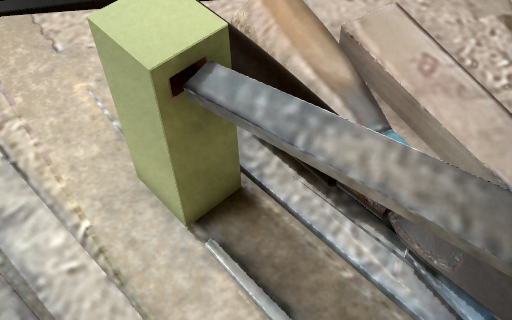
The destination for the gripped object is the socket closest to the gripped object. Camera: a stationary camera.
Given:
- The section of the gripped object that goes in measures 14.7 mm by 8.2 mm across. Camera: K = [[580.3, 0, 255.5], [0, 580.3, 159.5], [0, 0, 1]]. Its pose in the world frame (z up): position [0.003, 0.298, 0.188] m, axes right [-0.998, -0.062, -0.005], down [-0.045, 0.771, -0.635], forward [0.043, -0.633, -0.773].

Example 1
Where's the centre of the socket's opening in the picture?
(189, 77)
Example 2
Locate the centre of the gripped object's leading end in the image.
(197, 78)
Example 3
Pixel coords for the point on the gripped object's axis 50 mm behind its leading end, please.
(320, 138)
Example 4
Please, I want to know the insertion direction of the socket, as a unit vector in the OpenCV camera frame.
[-0.67, -0.57, 0.47]
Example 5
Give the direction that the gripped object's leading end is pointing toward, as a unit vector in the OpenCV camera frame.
[-0.81, -0.43, 0.41]
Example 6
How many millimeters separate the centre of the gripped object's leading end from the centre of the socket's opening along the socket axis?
2.3 mm
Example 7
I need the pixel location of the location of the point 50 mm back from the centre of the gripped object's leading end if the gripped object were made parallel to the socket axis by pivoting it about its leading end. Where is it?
(299, 161)
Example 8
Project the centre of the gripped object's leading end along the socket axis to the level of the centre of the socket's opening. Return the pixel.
(192, 75)
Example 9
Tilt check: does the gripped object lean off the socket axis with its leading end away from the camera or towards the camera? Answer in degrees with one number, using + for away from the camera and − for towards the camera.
-4.4
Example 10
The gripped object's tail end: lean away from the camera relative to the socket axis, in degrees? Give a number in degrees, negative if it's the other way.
4.4
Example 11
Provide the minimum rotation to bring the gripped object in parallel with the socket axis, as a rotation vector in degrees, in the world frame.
[-2, -2, -12]
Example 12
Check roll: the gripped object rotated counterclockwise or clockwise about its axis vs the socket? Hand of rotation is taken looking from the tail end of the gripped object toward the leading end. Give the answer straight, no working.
counterclockwise
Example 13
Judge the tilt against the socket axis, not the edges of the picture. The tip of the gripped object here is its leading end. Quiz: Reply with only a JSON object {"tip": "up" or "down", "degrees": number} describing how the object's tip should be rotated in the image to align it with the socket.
{"tip": "up", "degrees": 11.3}
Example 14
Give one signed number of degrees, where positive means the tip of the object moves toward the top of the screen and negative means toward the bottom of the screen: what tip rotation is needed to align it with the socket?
11.3
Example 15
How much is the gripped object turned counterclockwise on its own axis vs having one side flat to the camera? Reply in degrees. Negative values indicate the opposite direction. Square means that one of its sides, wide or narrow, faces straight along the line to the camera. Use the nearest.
-25.4
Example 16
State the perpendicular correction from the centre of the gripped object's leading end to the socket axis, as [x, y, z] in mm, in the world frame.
[1.1, 1.2, 0.2]
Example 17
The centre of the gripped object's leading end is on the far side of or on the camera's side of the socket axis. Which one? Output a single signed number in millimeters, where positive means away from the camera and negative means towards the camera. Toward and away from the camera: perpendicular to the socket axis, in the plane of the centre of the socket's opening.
1.0
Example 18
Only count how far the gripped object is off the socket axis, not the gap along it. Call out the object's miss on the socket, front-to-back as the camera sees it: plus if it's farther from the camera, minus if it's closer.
+1.0 mm
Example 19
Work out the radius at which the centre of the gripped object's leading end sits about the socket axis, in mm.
1.6 mm
